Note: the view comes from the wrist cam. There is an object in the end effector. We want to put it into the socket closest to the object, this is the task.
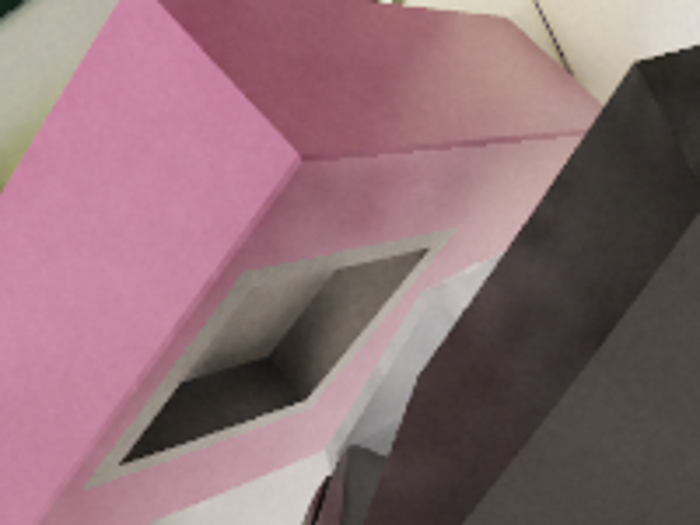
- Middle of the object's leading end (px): x=464, y=323
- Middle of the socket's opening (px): x=282, y=352
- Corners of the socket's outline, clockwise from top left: x=251, y=287, x=431, y=246, x=306, y=400, x=116, y=467
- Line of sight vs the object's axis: 76°
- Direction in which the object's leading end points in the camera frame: [-0.71, -0.58, 0.41]
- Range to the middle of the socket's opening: 19.3 cm
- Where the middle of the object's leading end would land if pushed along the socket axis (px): x=399, y=255
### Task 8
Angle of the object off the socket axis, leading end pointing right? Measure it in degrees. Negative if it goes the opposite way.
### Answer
-4
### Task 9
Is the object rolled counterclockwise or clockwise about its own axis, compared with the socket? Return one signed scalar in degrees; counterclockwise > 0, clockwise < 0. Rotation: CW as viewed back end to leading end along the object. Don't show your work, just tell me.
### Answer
10
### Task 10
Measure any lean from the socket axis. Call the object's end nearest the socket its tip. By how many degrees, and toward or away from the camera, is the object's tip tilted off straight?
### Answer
2 degrees, away from the camera.
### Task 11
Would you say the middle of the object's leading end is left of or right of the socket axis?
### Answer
Right
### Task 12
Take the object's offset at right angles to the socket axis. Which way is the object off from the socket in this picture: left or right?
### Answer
right
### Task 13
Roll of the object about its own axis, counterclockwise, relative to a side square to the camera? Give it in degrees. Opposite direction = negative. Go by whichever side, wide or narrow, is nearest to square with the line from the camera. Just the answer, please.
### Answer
35
